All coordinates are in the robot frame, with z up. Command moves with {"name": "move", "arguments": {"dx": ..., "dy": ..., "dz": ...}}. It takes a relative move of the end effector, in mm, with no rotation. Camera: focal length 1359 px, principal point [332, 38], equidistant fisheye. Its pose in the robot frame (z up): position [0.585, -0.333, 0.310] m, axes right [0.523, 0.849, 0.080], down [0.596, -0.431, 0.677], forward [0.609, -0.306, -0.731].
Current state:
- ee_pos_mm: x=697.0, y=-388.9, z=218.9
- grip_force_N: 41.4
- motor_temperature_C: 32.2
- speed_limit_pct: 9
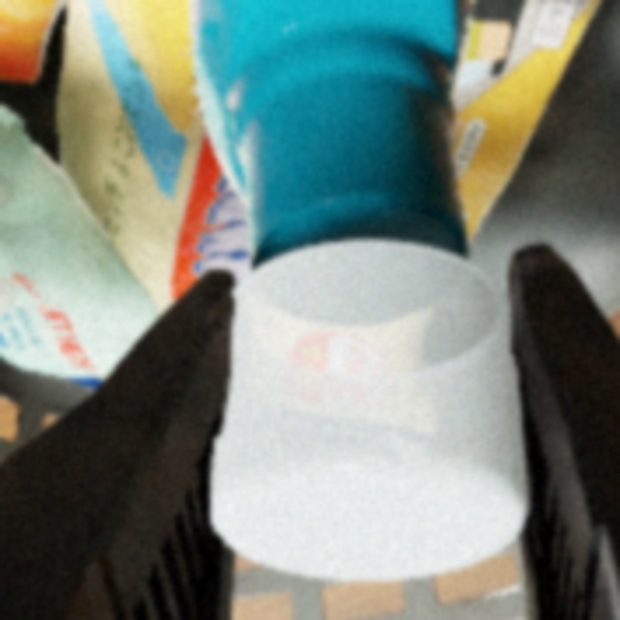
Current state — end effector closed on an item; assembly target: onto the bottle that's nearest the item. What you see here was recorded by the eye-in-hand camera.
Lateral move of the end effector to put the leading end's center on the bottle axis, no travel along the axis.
{"name": "move", "arguments": {"dx": 0.0, "dy": -0.1, "dz": 0.0}}
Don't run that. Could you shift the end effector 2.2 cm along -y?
{"name": "move", "arguments": {"dx": 0.0, "dy": -22.0, "dz": 0.0}}
